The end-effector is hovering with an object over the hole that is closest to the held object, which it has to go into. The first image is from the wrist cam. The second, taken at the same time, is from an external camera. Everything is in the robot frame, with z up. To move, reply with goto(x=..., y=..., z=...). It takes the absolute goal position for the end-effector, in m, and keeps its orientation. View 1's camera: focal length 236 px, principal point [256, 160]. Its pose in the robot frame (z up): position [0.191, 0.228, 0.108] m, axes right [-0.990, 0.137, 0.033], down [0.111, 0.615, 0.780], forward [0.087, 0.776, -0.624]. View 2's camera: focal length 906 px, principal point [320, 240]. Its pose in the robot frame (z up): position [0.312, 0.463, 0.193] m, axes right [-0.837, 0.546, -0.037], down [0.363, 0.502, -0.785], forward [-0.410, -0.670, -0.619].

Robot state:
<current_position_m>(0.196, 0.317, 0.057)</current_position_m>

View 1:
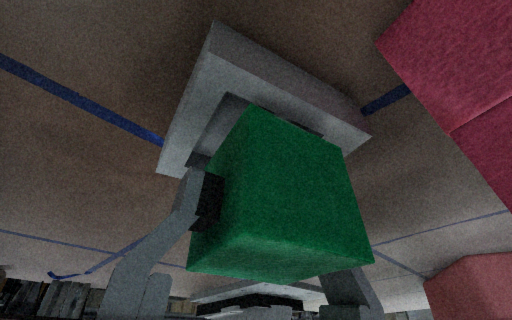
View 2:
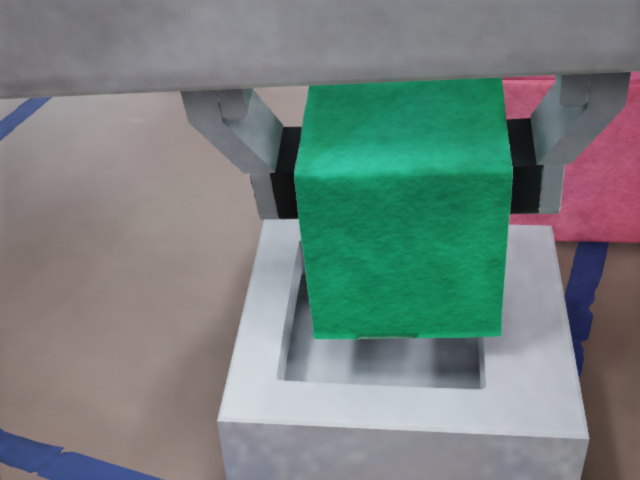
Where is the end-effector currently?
(0.196, 0.317, 0.057)

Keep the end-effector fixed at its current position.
goto(x=0.196, y=0.317, z=0.057)
